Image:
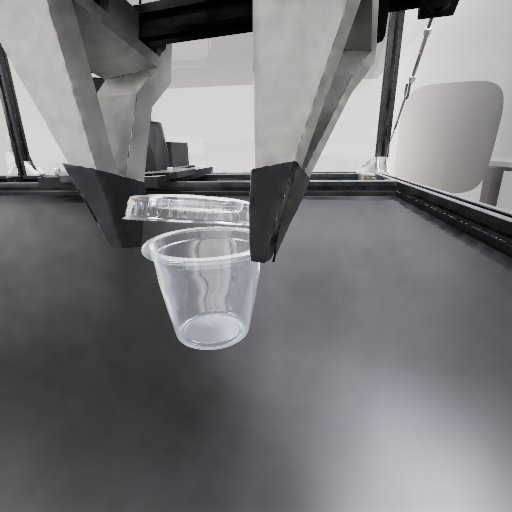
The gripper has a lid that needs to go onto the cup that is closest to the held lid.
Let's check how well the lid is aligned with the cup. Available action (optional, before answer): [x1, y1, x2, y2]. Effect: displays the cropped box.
[90, 100, 390, 400]
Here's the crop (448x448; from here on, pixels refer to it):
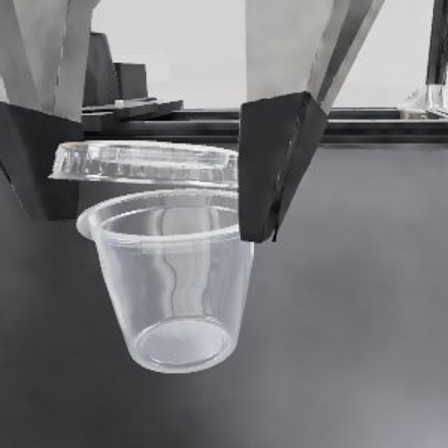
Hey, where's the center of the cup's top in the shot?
[175, 209]
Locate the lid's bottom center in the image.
[159, 183]
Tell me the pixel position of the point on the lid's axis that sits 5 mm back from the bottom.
[160, 161]
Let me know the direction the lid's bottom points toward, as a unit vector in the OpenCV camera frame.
[-0.06, 0.99, 0.10]
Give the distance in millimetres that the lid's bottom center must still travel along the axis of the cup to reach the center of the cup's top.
5.9 mm
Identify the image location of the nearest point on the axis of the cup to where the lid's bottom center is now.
[173, 184]
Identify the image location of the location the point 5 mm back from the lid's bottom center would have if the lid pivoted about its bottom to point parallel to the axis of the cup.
[157, 162]
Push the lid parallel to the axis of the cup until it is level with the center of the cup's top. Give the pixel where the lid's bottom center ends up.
[161, 208]
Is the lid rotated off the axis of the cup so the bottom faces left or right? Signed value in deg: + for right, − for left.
-6
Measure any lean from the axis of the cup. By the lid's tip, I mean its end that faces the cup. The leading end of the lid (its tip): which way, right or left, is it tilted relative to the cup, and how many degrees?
Left, 6°
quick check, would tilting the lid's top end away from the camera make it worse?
yes
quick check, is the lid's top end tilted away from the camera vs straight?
yes
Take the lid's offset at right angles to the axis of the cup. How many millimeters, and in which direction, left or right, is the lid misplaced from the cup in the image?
3.2 mm, left
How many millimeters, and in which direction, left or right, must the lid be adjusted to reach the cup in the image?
3.2 mm, right
